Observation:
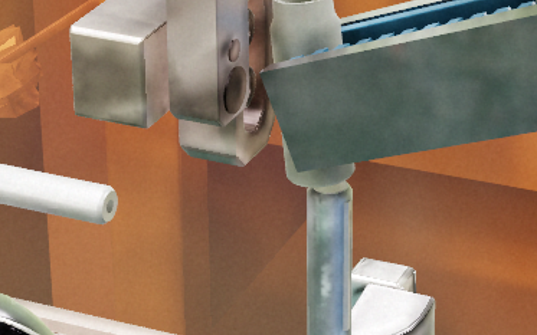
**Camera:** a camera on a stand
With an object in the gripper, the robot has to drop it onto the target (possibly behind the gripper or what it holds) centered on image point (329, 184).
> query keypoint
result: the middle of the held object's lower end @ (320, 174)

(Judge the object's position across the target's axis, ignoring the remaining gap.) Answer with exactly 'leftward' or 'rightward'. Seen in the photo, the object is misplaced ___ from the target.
leftward
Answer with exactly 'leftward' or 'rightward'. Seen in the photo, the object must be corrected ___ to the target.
rightward
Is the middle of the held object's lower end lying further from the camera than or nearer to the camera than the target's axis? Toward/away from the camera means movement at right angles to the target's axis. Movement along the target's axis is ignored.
nearer
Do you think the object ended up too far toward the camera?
Yes
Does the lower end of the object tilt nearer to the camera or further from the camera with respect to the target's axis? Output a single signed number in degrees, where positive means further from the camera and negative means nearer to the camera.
-3
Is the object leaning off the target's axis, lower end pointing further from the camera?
no
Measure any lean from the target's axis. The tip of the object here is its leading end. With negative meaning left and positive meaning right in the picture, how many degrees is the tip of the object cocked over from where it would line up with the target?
6°
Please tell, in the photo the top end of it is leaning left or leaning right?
left
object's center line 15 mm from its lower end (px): (311, 87)
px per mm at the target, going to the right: 6.2
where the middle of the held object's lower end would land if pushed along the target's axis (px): (320, 191)
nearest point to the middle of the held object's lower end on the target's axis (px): (329, 167)
